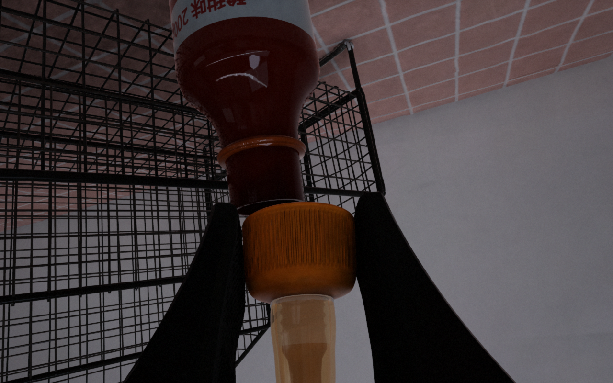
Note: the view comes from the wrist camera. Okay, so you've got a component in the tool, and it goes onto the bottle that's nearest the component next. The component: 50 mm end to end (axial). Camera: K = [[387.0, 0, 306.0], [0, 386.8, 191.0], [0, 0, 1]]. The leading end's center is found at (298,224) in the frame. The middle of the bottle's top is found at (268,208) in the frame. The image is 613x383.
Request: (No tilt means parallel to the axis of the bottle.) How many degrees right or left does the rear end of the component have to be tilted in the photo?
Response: 5° right.
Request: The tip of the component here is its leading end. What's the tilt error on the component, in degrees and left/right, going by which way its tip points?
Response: 5° right
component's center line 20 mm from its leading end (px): (302,293)
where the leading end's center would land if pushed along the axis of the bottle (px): (294,194)
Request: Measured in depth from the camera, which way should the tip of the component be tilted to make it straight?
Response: Toward the camera
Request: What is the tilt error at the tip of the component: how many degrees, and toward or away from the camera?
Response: 13° away from the camera
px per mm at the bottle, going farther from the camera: 0.6
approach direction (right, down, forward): [-0.15, -0.96, 0.22]
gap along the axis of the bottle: 9 mm
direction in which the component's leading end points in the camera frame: [-0.06, -0.90, 0.44]
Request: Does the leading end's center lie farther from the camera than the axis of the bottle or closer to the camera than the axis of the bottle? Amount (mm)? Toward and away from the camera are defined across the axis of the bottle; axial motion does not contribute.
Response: 14 mm closer
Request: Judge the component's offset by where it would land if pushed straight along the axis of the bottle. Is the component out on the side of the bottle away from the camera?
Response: No
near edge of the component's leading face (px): (298,201)
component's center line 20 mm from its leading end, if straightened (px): (309,294)
